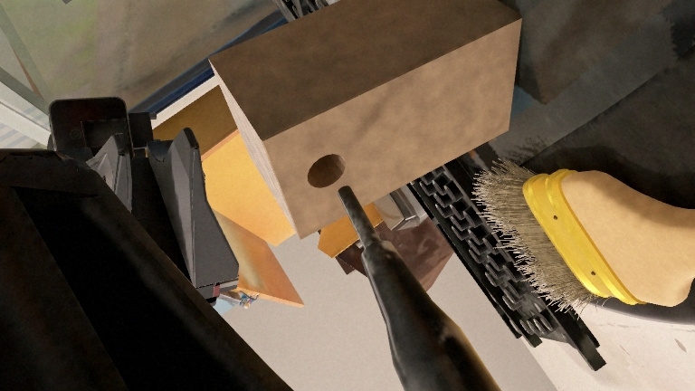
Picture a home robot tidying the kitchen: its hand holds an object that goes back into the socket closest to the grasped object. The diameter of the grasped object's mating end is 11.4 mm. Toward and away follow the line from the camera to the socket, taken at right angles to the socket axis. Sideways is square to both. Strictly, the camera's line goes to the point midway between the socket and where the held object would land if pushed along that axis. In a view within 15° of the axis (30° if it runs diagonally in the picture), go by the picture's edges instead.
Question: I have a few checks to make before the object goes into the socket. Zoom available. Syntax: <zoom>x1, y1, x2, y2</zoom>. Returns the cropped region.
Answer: <zoom>280, 130, 450, 300</zoom>
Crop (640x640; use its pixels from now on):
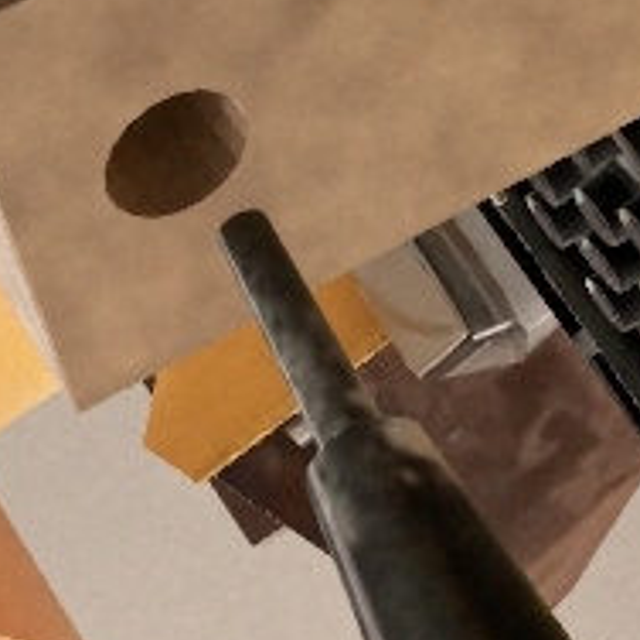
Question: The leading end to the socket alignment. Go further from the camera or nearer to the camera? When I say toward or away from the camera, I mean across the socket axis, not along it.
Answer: nearer
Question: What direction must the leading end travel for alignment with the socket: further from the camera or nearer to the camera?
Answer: nearer
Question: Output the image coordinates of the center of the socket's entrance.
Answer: (177,155)
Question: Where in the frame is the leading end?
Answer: (242,229)
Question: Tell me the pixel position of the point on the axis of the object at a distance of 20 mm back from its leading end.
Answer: (347,425)
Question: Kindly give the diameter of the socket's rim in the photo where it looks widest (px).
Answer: 159
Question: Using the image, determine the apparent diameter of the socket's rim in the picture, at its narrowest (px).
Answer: 106
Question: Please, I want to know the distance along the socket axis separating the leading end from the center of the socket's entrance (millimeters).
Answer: 9
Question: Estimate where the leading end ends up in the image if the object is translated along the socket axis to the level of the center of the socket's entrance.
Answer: (188,156)
